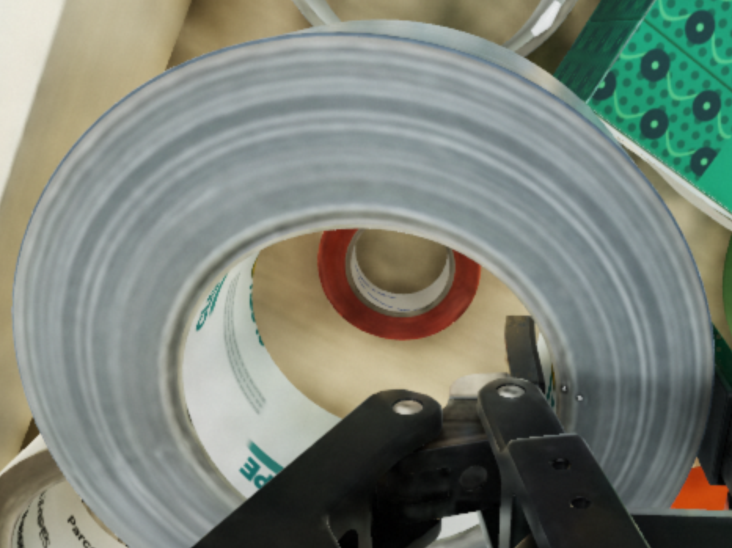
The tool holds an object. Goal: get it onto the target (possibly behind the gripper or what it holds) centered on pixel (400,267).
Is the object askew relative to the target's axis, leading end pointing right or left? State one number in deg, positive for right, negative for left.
4
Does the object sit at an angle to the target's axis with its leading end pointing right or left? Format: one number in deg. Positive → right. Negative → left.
4
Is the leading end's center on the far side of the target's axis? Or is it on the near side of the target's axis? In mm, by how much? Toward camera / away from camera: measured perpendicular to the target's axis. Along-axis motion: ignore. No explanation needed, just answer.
3.9 mm to the near side
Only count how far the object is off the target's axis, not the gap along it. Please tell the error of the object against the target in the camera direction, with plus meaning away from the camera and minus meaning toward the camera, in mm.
-3.9 mm
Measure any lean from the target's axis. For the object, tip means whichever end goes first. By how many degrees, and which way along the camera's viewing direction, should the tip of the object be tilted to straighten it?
3° away from the camera
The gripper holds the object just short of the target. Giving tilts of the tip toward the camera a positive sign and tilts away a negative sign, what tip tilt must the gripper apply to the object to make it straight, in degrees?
-3°
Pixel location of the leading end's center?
[398, 312]
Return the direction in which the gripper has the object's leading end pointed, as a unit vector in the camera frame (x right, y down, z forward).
[0.00, -0.48, 0.88]
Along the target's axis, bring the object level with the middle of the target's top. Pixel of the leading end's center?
[403, 256]
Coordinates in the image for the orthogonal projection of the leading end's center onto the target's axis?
[394, 325]
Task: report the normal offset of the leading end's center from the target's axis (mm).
3.9
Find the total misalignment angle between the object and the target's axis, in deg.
5
